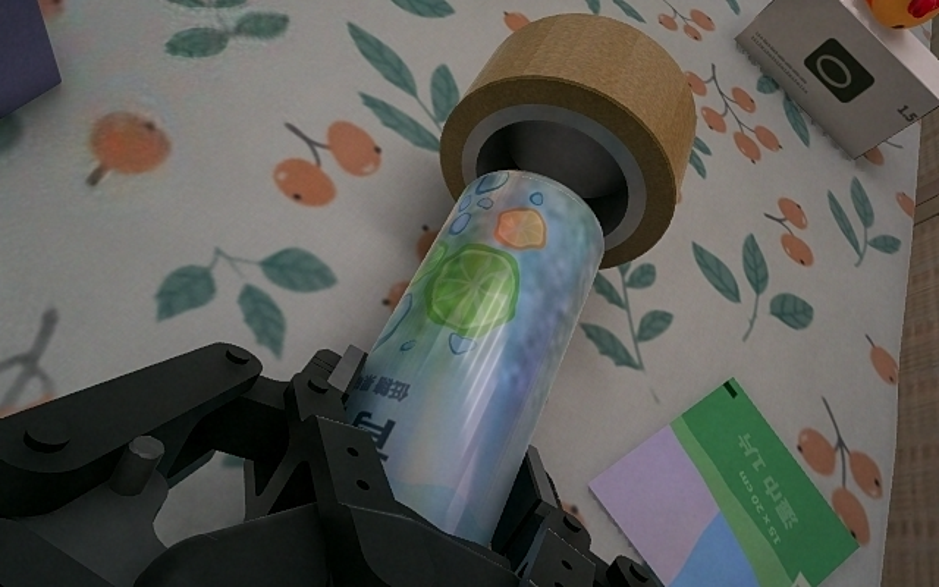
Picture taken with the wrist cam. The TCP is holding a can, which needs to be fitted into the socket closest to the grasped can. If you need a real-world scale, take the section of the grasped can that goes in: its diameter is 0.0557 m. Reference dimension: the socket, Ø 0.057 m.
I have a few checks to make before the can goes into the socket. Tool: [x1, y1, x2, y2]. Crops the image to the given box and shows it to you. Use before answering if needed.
[260, 27, 820, 587]
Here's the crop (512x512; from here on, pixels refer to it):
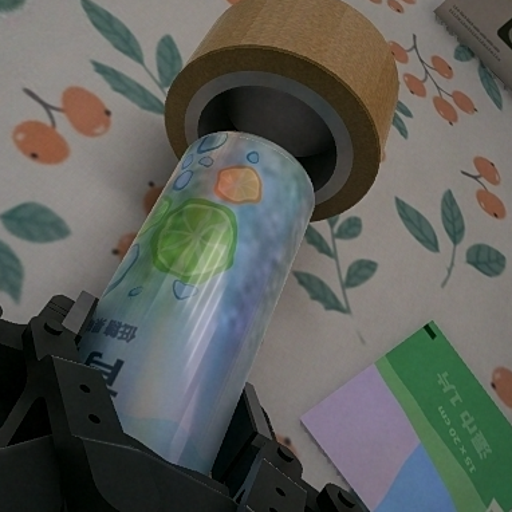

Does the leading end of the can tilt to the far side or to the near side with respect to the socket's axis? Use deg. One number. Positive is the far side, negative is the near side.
-6

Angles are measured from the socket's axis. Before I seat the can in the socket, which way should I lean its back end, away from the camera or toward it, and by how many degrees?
Toward the camera, by 6 degrees.

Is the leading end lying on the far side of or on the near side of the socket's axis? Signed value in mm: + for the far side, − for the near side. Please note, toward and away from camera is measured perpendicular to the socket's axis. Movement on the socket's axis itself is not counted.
9.2

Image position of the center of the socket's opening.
[264, 148]

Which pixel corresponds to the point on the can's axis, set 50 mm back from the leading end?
[201, 278]

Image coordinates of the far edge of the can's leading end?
[236, 206]

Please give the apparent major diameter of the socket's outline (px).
145 px

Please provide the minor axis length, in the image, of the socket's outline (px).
107 px

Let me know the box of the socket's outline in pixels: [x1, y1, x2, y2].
[197, 85, 336, 200]

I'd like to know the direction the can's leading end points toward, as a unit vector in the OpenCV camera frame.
[0.41, -0.80, 0.44]

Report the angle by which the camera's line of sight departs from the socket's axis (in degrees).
44°

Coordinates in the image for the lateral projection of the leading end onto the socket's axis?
[258, 161]

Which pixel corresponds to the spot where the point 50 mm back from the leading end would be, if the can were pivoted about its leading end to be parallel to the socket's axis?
[205, 272]

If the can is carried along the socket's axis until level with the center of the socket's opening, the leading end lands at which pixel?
[257, 163]
